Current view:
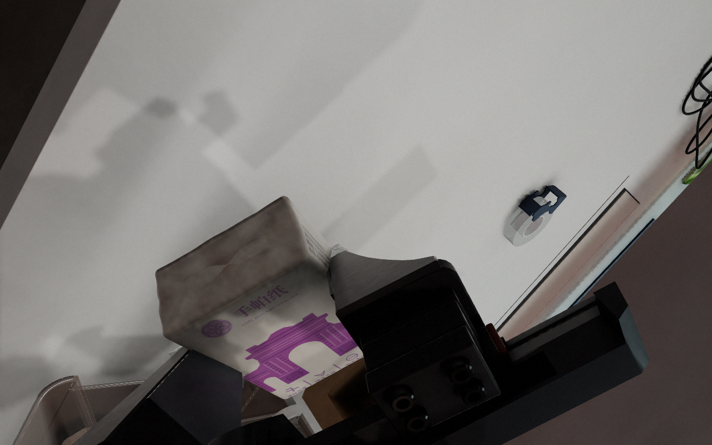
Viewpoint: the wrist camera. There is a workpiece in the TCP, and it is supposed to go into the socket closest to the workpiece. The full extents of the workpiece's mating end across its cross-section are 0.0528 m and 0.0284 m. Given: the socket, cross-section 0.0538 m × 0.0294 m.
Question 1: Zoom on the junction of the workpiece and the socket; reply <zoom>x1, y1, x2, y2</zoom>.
<zoom>160, 55, 550, 445</zoom>
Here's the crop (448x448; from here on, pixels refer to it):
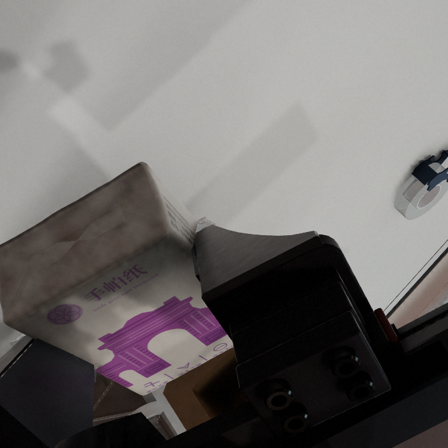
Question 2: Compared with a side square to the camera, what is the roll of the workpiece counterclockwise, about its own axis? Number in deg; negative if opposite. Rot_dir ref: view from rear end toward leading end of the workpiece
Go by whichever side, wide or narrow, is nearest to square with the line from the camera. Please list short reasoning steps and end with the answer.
Across its leading end, its midline runs from (133, 366) to (255, 299)
Square to the camera, that would run from (148, 393) to (236, 275)
So it's rolled about 29° clockwise
=> -29
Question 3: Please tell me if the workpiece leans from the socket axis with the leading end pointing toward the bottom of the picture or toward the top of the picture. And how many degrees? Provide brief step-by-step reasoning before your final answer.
Leading end at (193, 333)
50 mm back along its center line: (123, 278)
If it were straight, that would be at (122, 296)
The difference has a component of 16.6 px toward the top of the picture
At about 3.39 px/mm, that's 16.6 / 3.39 = 4.9 mm
Its rear end leans asin(4.9 / 50) = 6° that way, so its leading end points toward the bottom of the picture
=> down, 6°
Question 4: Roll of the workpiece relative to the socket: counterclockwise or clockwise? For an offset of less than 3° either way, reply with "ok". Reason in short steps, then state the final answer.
Across its leading end, its midline runs from (133, 366) to (255, 299)
Matched to the socket, that would run from (138, 380) to (247, 286)
So it's rolled about 14° clockwise
=> clockwise
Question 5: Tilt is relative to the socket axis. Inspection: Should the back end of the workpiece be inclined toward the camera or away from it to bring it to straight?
The back end should be inclined 3° toward the camera.
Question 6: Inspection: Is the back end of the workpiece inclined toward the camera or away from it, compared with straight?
The back end is inclined 3° away from the camera.
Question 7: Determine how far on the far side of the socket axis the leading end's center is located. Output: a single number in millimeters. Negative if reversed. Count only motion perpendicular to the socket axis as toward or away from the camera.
-5.5
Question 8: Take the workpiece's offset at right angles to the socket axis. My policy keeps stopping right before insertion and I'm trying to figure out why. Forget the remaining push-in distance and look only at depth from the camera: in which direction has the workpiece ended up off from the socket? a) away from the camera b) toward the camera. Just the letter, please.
b
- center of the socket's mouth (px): (248, 374)
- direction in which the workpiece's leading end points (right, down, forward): [0.39, 0.50, 0.77]
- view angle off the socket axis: 23°
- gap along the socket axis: 77.0 mm
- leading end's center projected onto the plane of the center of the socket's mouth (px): (263, 369)
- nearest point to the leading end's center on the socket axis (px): (175, 340)
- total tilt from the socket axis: 7°
